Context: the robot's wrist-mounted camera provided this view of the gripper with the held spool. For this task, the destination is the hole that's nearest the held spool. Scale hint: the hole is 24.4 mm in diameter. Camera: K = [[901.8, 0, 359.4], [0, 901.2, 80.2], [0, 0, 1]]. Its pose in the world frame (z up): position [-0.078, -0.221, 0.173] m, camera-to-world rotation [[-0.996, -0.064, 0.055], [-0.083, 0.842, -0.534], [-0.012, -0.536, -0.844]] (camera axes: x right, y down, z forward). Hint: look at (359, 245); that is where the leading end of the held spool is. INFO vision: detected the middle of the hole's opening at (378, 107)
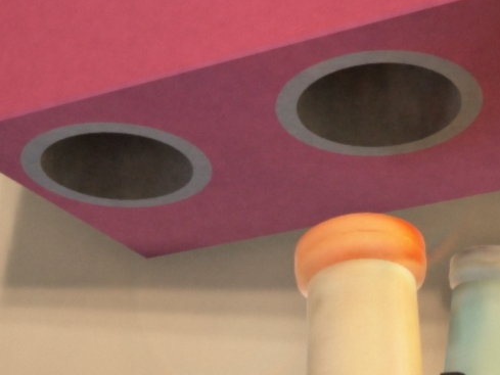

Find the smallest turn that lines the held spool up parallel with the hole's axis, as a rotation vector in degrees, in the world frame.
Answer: [-12, -1, 0]

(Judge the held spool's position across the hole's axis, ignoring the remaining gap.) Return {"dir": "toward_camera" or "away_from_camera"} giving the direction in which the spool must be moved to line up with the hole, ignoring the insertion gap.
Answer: {"dir": "toward_camera"}

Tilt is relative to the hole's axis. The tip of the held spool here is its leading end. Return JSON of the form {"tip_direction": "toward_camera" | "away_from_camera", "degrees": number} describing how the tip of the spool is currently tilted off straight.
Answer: {"tip_direction": "away_from_camera", "degrees": 11.6}

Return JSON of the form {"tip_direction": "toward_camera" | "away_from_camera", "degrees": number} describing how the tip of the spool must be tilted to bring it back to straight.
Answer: {"tip_direction": "toward_camera", "degrees": 11.6}

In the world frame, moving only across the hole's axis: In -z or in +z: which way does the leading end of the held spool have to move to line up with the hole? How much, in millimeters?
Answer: +z, 6 mm
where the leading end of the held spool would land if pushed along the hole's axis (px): (356, 129)
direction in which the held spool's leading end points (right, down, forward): [-0.03, -0.72, 0.69]
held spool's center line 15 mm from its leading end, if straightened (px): (362, 352)
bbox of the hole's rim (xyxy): [296, 62, 461, 147]
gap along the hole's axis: 19 mm
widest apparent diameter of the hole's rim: 165 px
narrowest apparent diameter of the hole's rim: 84 px
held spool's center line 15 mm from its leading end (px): (363, 343)

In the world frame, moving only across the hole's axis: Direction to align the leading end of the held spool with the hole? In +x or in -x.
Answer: -x
